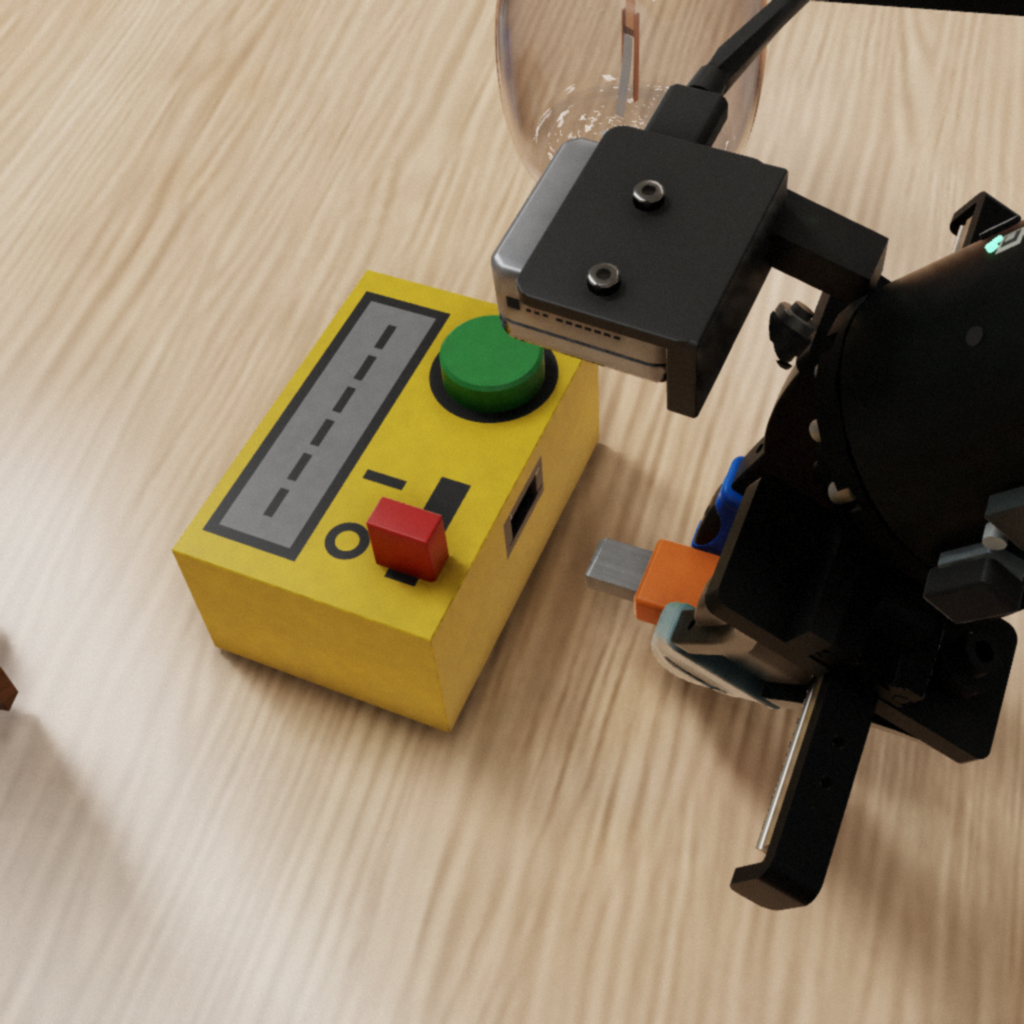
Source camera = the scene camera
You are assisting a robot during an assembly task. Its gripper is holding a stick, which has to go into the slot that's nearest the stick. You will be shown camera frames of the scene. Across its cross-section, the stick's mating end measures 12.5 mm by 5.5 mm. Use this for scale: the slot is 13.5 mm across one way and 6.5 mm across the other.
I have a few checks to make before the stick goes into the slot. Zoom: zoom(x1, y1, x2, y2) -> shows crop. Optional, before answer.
zoom(400, 410, 720, 730)
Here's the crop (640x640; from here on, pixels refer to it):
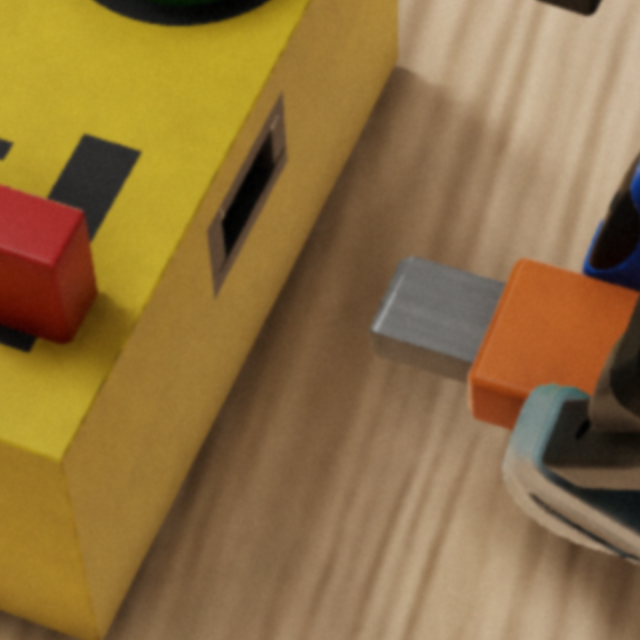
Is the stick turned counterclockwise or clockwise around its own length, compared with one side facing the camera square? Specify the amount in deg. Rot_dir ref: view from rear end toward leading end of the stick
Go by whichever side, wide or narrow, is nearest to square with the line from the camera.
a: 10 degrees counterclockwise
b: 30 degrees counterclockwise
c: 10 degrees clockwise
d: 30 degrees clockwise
d
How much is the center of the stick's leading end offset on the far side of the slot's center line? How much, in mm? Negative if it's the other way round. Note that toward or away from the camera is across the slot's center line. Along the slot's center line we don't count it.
-3.0
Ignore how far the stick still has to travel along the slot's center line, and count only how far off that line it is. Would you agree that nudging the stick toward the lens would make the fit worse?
Yes
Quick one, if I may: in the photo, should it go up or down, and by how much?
Up, 7.9 mm
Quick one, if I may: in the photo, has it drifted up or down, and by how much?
Down, 7.9 mm
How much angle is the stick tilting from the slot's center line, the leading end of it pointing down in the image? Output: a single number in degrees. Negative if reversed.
1
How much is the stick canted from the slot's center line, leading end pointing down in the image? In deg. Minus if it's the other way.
1
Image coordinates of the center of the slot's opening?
(248, 194)
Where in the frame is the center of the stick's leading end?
(384, 302)
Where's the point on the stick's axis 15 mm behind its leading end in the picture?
(499, 336)
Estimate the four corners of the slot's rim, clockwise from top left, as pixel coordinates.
(269, 133), (272, 170), (227, 255), (223, 219)
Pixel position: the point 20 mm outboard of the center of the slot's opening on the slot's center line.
(394, 239)
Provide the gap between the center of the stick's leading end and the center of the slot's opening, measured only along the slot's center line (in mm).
21.9
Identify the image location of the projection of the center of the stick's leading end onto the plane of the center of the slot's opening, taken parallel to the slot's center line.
(223, 251)
